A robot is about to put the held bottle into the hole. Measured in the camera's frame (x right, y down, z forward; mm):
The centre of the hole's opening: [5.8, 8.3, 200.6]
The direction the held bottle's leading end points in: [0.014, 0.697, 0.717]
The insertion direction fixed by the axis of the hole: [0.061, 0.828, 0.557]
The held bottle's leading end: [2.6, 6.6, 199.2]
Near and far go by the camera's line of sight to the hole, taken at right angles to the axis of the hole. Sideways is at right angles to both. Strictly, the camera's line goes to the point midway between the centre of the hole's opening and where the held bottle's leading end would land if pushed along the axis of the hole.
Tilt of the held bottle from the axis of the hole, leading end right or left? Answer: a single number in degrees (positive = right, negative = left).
-2

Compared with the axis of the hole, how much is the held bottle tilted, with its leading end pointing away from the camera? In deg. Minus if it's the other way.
12

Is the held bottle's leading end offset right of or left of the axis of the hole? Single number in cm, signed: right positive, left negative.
-0.3
